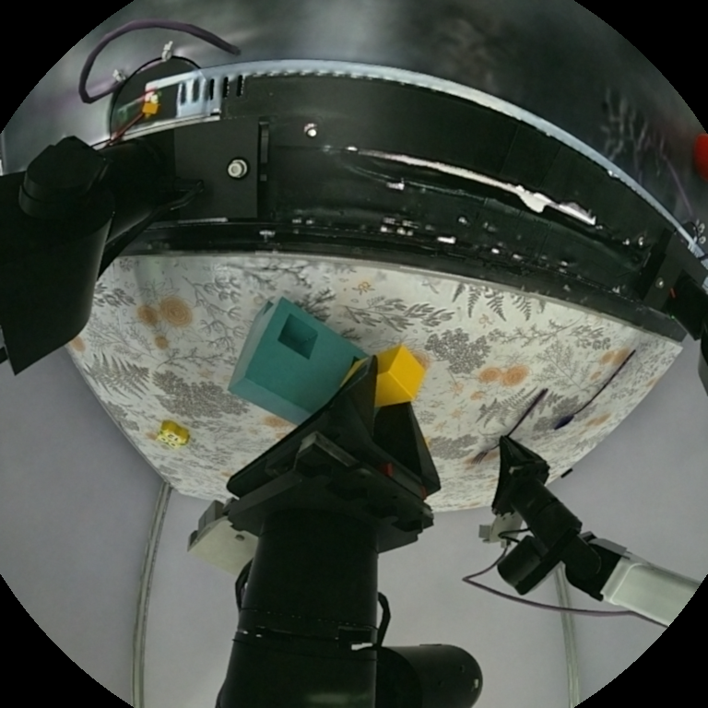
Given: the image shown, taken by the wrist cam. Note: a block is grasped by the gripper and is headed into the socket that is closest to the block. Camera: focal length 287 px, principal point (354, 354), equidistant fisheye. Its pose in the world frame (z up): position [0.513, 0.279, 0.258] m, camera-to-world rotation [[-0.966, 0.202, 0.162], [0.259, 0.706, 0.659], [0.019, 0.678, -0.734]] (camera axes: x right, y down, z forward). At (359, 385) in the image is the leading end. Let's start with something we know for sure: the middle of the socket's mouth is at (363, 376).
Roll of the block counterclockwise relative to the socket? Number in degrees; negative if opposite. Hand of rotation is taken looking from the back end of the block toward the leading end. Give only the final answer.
-15
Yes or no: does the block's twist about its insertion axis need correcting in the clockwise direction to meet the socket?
No
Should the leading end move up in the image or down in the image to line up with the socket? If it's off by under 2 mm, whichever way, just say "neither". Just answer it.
Up
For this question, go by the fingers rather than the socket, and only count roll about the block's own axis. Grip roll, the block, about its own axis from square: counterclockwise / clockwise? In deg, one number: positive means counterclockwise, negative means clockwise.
-3
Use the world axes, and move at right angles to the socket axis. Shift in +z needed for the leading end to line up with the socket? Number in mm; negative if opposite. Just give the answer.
-15.6
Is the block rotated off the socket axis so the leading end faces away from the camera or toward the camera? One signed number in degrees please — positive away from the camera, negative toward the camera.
4
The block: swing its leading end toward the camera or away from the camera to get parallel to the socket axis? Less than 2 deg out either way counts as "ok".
Toward
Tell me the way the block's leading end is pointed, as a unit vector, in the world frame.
[0.75, 0.53, -0.40]
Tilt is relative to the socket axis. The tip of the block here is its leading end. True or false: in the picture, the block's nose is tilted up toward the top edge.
True
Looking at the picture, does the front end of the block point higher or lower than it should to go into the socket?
higher
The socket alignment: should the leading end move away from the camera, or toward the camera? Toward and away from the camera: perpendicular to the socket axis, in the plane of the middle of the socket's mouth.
Away
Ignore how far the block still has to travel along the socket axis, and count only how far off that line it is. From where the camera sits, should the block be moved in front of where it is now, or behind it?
behind
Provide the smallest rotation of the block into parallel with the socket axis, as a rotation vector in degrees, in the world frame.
[2, -4, -1]
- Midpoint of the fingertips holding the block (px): (374, 382)
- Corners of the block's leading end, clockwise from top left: (354, 362), (377, 384), (363, 409), (339, 386)
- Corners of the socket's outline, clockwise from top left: (353, 355), (377, 371), (372, 397), (346, 382)
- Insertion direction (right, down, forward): [-0.63, 0.30, 0.71]
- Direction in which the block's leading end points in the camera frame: [-0.60, 0.25, 0.76]
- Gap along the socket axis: 11.9 mm
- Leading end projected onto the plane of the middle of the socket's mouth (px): (349, 389)
